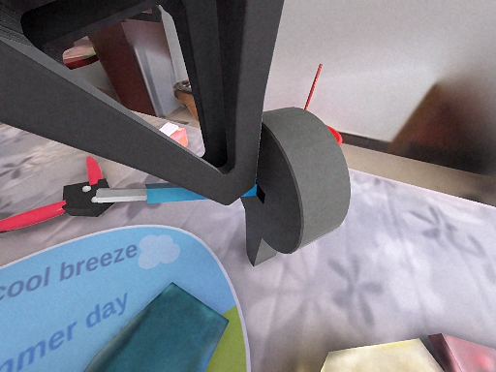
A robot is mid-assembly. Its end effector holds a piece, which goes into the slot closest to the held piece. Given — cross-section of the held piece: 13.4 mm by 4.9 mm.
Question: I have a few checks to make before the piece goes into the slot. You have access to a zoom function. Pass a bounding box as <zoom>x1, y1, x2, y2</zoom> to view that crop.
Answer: <zoom>120, 100, 330, 310</zoom>
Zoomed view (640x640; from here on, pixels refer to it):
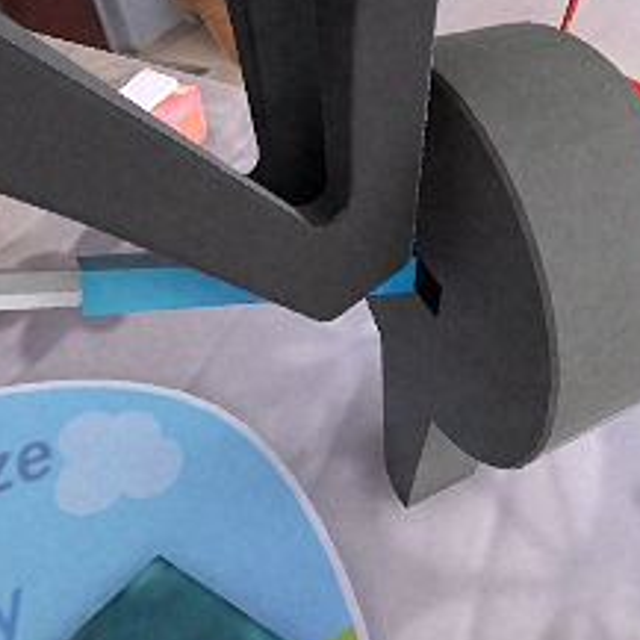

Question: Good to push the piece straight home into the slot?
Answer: No. Swing the piece's tail end 13 degrees toward the bottom of the picture and 12 degrees further from the camera, pivoting on its leading end. Roll it 27 degrees clockwise, as seen from its tail end. Shift the piece 1.9 mm toward the bottom of the picture. Then guide it straight in.

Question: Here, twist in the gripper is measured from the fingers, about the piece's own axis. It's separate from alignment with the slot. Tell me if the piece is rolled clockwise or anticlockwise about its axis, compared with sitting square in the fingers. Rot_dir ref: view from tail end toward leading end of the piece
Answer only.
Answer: anticlockwise

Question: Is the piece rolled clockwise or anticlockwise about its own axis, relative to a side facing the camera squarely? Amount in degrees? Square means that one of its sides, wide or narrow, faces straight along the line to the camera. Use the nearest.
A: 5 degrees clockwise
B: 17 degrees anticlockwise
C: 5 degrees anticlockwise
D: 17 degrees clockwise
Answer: D
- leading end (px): [390, 262]
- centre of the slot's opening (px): [412, 268]
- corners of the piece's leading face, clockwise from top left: [370, 236], [416, 257], [413, 291], [367, 266]
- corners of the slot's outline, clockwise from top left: [389, 217], [442, 287], [437, 321], [388, 251]
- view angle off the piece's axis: 60 degrees
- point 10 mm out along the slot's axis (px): [351, 289]
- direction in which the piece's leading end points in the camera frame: [0.86, -0.06, 0.50]
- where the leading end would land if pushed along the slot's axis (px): [410, 255]
